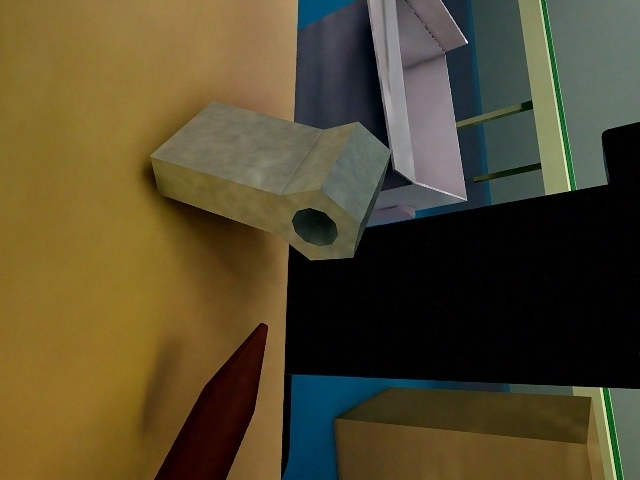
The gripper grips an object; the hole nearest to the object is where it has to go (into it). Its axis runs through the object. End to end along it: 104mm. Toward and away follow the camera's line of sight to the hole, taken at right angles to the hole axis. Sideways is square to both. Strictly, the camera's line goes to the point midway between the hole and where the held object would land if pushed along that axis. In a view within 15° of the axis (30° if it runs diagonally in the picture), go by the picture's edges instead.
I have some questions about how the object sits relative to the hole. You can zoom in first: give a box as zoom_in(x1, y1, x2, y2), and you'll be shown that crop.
zoom_in(120, 120, 480, 480)
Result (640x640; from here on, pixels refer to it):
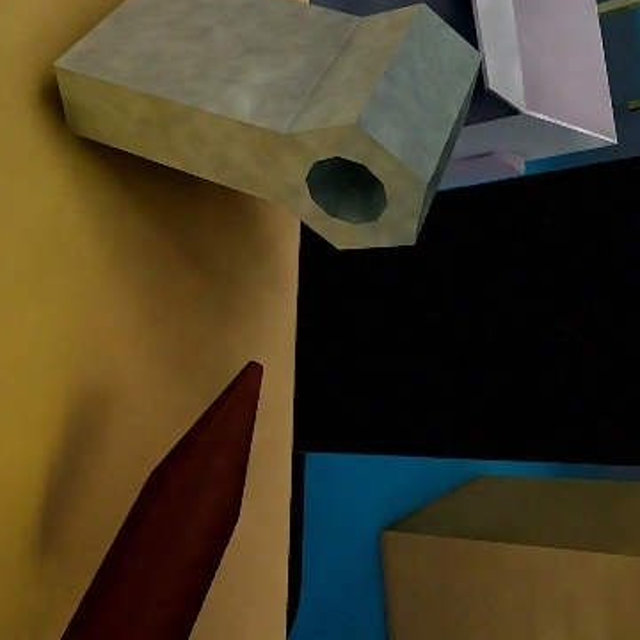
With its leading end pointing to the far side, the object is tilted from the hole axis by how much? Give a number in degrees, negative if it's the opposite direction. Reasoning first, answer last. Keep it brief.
Leading end at (255, 366)
20 mm back along its center line: (177, 529)
If it were straight, that would be at (167, 532)
The difference has a component of 6.3 px to the near side
At about 3.32 px/mm, that's 6.3 / 3.32 = 1.9 mm
Its rear end leans asin(1.9 / 20) = 5° that way, so its leading end points to the far side
So: 5
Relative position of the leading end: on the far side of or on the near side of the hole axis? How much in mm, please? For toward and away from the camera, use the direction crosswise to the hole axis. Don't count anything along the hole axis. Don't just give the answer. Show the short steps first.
Leading end at (255, 366), hole at (346, 191)
Gap along the axis ≈ 29.5 mm
Pushed straight in, it lands at (344, 199)
Its miss has a component of 7.8 px to the far side
Scale that way ≈ 4.91 px/mm
Offset = 7.8 / 4.91 = 1.6 mm
So: Far side, 1.6 mm
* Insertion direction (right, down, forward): [0.33, -0.66, 0.67]
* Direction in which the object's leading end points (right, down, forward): [0.27, -0.62, 0.74]
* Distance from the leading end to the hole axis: 1.6 mm
